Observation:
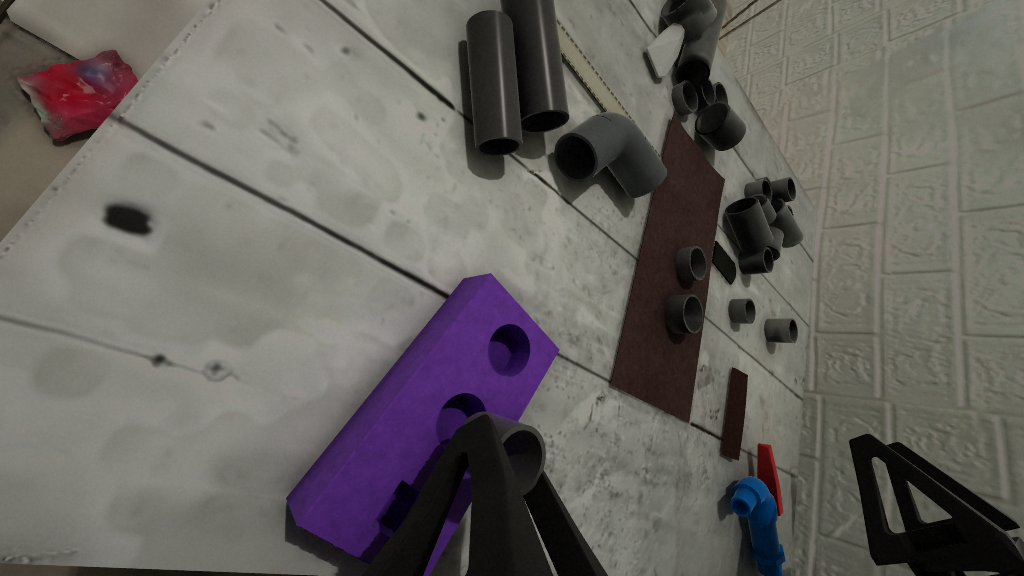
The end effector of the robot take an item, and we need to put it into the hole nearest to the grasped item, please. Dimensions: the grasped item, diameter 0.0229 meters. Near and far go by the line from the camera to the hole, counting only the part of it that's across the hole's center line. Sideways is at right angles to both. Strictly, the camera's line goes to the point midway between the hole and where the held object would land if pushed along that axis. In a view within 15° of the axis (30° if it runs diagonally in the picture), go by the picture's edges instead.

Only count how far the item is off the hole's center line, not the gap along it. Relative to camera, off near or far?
Far
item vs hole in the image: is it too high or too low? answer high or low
low
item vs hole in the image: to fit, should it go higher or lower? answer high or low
high
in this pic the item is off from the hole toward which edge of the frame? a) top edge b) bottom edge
b
